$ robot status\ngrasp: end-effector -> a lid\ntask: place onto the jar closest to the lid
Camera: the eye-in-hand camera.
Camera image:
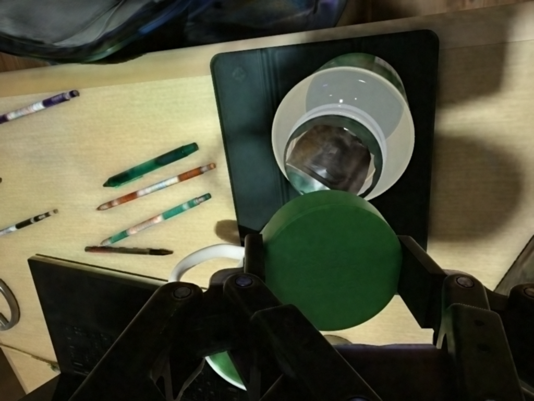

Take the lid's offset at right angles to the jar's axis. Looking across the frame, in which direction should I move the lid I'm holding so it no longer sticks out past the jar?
To the left.
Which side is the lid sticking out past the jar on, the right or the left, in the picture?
right
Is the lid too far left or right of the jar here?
right
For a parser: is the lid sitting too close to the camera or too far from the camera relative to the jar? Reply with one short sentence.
It is too far from the camera.
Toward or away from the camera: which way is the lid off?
Away from the camera
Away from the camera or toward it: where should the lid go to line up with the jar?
Toward it
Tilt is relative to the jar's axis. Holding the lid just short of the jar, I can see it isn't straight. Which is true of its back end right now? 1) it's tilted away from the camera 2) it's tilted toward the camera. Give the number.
2
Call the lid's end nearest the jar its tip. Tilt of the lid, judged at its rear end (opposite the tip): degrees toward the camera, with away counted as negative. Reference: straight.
10°
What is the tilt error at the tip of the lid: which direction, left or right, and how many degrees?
Left, 15°
